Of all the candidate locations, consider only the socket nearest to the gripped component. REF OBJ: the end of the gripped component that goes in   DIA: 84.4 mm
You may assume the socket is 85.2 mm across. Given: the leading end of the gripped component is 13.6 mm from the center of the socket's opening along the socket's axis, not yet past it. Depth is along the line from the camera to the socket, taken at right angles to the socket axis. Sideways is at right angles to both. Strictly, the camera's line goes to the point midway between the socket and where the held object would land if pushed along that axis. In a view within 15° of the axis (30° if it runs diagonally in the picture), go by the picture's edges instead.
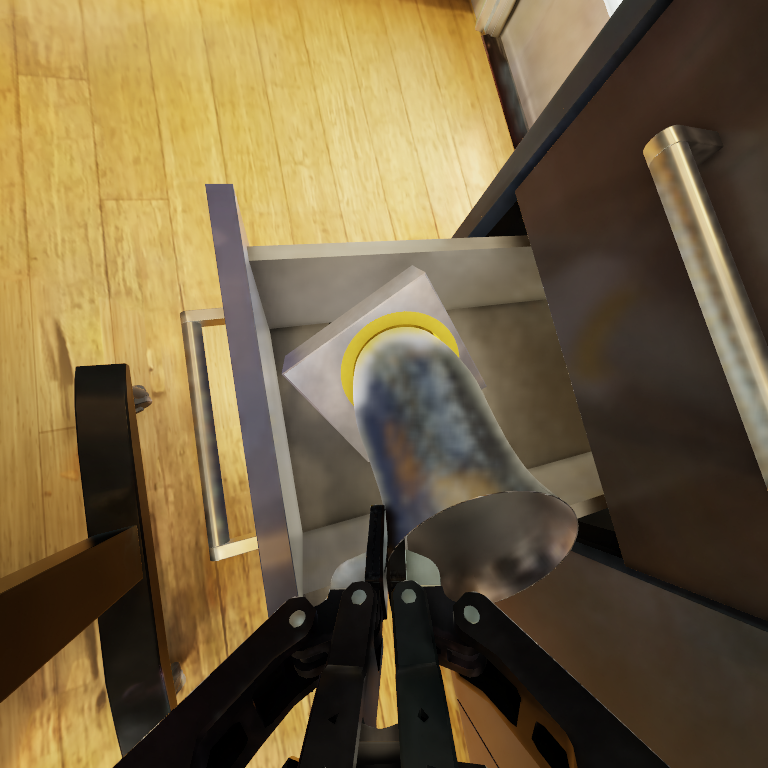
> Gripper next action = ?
Swing the gripped component's tail end 3° to the right, pivoting on its leading end. Shift the gripped component 7.6 mm away from the viewer. Then push it straight in.

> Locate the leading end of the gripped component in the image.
(401, 371)

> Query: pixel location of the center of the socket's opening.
(401, 371)

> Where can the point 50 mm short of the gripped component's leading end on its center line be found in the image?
(416, 406)

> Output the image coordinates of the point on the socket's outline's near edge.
(379, 331)

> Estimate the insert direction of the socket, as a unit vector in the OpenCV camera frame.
[-0.19, -0.47, 0.86]

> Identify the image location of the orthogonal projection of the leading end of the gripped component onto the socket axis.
(405, 378)

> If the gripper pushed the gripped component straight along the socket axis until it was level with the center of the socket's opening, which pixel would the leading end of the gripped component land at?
(398, 364)
